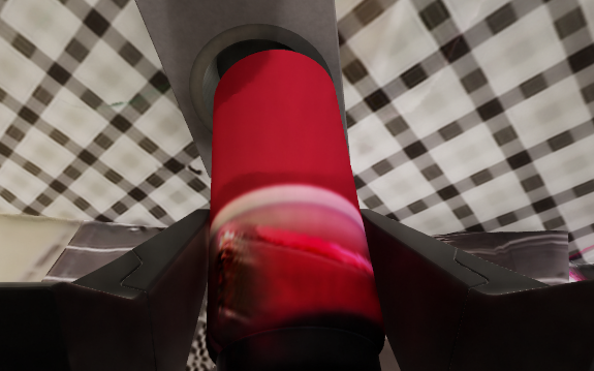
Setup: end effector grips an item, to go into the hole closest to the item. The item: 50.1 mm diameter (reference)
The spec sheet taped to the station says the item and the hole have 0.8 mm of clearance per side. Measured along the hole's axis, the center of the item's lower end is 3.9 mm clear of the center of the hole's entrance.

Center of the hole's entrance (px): (260, 97)
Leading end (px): (274, 97)
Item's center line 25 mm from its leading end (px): (277, 133)
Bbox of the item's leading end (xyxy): [221, 47, 326, 138]
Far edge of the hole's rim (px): (251, 143)
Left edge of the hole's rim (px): (202, 85)
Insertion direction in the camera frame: [0.10, -0.64, 0.76]
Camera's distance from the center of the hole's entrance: 16.5 cm
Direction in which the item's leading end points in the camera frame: [-0.03, -0.69, 0.73]
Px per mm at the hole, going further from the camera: 2.0
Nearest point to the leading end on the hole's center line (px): (259, 102)
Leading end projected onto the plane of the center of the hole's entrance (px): (274, 92)
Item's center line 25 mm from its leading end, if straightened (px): (268, 130)
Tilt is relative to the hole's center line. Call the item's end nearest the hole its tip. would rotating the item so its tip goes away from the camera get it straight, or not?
yes
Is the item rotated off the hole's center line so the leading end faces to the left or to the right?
Left
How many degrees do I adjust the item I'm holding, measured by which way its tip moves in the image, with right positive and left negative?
8°
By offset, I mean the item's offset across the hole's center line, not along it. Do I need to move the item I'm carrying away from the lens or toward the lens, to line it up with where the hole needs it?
I need to move it away from the lens.
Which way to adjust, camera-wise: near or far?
Far.
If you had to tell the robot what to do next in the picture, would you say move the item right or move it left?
I'd say move it left.
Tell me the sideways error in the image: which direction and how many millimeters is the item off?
Right, 6 mm
